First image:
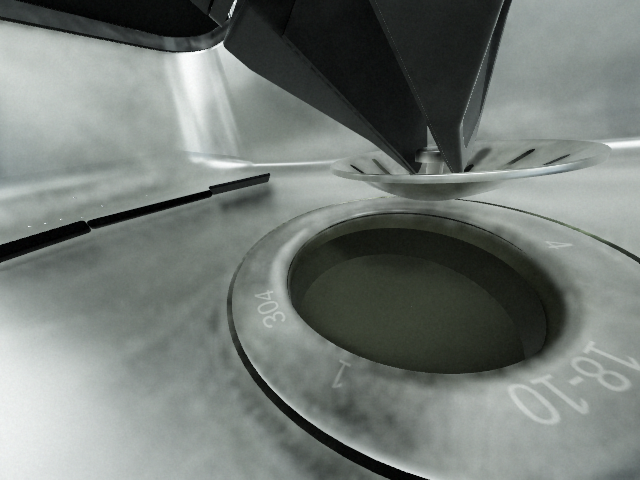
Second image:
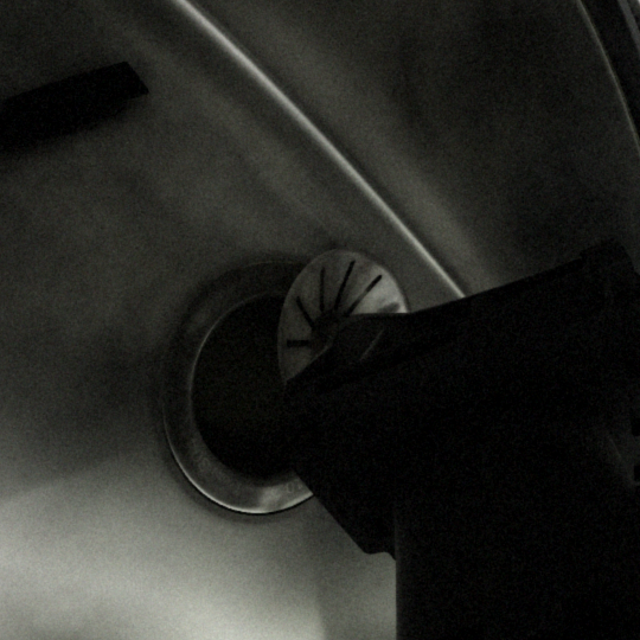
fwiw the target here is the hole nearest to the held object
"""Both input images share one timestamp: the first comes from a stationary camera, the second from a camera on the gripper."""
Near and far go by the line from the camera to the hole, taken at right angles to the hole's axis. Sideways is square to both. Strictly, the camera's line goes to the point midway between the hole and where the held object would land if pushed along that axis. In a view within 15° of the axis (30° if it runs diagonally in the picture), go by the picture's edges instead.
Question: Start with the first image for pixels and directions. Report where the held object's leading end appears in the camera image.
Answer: (429, 194)
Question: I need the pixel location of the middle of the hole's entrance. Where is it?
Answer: (395, 242)
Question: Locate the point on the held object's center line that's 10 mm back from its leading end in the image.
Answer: (432, 170)
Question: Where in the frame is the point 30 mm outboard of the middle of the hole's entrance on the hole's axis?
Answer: (399, 153)
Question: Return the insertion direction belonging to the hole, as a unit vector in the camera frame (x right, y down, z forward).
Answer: [0.13, 0.88, 0.46]
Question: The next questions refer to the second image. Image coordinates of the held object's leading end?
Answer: (331, 341)
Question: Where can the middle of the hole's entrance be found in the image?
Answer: (283, 391)
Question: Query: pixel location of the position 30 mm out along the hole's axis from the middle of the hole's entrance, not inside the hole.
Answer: (327, 400)
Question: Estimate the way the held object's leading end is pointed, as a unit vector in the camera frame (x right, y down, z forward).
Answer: [-0.65, -0.08, 0.76]
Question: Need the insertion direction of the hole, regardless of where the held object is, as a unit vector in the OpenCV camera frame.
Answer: [-0.64, -0.08, 0.77]
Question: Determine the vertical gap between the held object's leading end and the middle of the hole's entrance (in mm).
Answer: 9.0
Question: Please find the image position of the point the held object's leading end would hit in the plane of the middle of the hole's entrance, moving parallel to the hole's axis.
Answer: (319, 340)
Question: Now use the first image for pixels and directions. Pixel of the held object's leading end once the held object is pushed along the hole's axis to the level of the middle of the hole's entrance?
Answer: (427, 213)
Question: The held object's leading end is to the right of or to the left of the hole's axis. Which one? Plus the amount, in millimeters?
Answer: 10.7 mm right
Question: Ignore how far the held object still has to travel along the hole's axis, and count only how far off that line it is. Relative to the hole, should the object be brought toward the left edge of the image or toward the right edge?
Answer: It should be brought toward the left edge.
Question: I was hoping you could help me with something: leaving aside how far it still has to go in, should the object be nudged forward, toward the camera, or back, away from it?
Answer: forward
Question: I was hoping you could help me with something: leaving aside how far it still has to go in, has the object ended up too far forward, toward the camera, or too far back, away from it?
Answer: back
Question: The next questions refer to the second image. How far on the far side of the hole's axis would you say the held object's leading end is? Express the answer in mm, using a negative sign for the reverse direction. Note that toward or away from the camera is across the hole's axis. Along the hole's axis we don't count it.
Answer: 17.4
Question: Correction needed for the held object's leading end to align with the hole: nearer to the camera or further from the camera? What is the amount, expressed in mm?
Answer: 17.4 mm nearer
